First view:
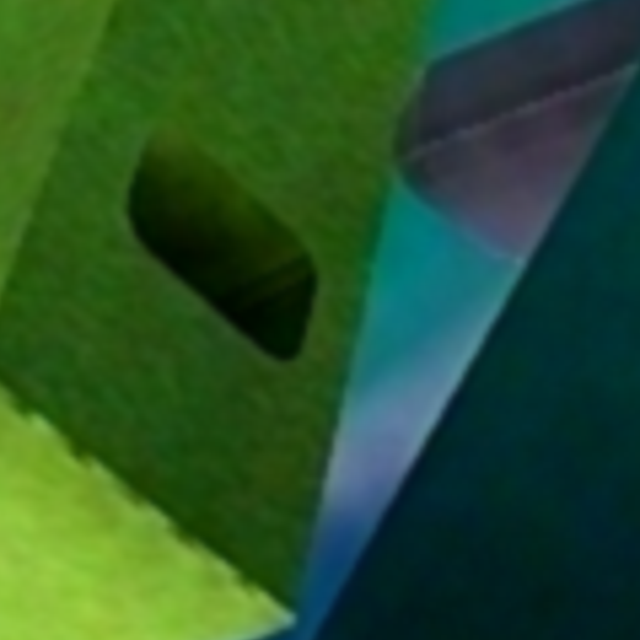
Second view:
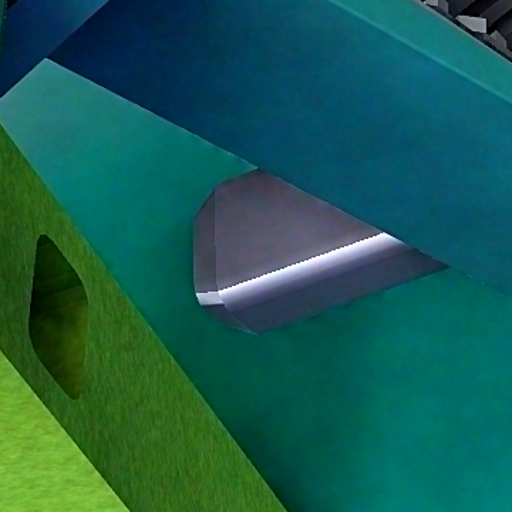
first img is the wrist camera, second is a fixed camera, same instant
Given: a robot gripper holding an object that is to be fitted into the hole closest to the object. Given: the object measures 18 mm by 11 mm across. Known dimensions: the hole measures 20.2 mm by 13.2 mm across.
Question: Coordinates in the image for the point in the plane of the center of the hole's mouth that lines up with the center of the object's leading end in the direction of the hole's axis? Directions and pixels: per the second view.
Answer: (48, 320)
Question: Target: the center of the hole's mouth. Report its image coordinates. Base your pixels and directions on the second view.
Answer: (59, 316)
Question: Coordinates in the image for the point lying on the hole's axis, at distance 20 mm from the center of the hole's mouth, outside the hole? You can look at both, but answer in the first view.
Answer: (416, 143)
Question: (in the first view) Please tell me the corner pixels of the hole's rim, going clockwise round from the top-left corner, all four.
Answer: (157, 107), (323, 260), (294, 378), (116, 223)
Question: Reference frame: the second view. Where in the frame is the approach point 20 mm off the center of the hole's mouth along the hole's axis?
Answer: (206, 269)
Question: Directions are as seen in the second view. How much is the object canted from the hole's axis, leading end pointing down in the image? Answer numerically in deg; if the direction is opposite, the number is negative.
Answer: 2.0
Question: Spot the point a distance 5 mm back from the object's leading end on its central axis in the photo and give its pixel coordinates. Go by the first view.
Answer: (509, 158)
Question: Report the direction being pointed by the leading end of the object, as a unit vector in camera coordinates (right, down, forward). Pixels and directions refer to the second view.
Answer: [-0.87, 0.28, 0.41]
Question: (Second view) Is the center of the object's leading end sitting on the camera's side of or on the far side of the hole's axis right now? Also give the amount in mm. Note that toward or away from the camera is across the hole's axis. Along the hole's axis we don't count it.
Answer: camera's side, 3.7 mm
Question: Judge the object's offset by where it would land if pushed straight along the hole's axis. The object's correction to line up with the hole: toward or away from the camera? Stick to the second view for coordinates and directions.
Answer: Away
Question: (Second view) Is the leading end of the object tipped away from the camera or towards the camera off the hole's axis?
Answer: away
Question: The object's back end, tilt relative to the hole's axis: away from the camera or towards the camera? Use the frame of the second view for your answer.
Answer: towards
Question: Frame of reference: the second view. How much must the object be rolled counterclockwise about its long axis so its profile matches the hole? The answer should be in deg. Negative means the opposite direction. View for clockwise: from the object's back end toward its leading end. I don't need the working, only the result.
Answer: -10.3
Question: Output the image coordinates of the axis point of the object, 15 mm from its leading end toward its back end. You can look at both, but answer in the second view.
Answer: (320, 229)
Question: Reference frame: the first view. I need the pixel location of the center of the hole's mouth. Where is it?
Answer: (225, 242)
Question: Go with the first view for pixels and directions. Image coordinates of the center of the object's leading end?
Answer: (455, 178)
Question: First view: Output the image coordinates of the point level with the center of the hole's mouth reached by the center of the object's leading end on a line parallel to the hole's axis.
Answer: (242, 285)
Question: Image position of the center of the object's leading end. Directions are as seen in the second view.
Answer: (211, 268)
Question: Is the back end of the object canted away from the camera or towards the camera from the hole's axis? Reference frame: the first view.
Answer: towards
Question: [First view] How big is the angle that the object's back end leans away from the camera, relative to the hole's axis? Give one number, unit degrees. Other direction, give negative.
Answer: -2.9
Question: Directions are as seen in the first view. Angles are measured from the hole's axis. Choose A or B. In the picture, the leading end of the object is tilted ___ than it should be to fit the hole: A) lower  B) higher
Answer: B
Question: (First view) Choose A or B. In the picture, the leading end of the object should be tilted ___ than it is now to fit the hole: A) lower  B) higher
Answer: A
